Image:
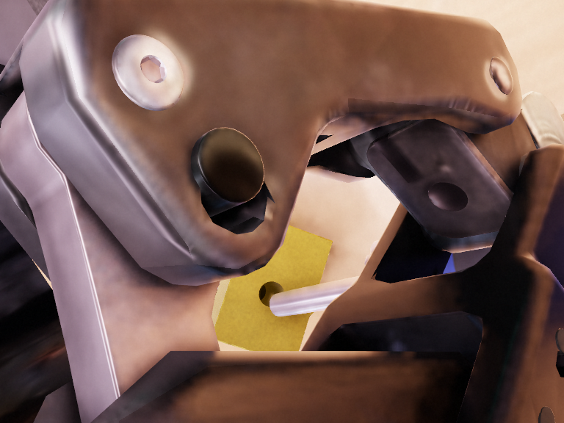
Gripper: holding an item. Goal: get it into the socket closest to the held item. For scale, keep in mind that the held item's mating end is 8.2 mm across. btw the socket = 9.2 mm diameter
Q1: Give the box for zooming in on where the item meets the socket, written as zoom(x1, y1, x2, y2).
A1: zoom(230, 270, 330, 370)
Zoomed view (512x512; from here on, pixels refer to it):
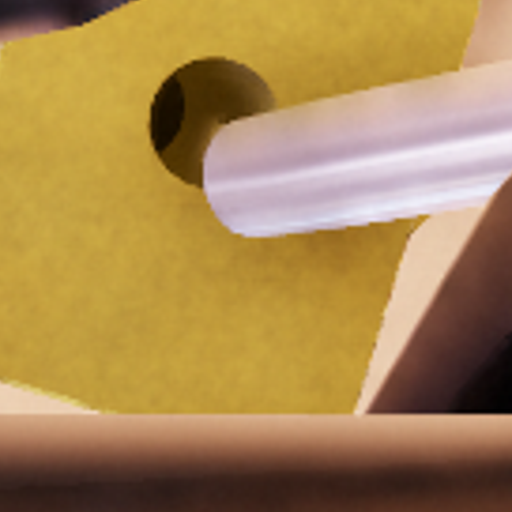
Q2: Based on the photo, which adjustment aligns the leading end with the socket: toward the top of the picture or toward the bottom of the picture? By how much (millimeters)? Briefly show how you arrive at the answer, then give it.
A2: Leading end at [250, 177], socket at [214, 123]
Gap along the axis ≈ 11.1 mm
Pushed straight in, it lands at [214, 167]
Its miss has a component of 44.7 px toward the bottom of the picture
Scale that way ≈ 14.76 px/mm
Offset = 44.7 / 14.76 = 3.0 mm
Answer: up, 3.0 mm
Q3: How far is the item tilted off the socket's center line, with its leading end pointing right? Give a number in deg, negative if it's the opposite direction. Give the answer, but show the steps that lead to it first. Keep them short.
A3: Leading end at [250, 177]
20 mm back along its center line: [453, 140]
If it were straight, that would be at [326, 198]
The difference has a component of 137.5 px right
At about 16.32 px/mm, that's 137.5 / 16.32 = 8.4 mm
Its back end leans asin(8.4 / 20) = 25° that way, so its leading end points left
Answer: -25
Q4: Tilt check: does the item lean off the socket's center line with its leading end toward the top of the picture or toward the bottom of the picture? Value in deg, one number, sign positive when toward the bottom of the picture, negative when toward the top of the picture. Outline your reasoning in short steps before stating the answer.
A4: Leading end at [250, 177]
20 mm back along its center line: [453, 140]
If it were straight, that would be at [326, 198]
The difference has a component of 53.7 px toward the top of the picture
At about 17.1 px/mm, that's 53.7 / 17.1 = 3.1 mm
Its back end leans asin(3.1 / 20) = 9° that way, so its leading end points toward the bottom of the picture
Answer: +9
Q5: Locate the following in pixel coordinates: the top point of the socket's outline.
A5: [214, 55]
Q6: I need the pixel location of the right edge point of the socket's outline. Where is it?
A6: [280, 122]
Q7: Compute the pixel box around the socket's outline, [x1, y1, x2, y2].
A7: [148, 57, 280, 189]
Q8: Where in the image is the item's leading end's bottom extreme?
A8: [256, 238]
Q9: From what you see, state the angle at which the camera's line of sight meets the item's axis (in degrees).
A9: 38°
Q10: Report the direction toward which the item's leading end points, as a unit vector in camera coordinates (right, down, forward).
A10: [-0.61, 0.23, 0.76]
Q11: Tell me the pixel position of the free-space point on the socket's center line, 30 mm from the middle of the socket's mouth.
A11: [322, 145]
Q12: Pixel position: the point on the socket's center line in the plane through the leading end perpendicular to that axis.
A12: [250, 130]
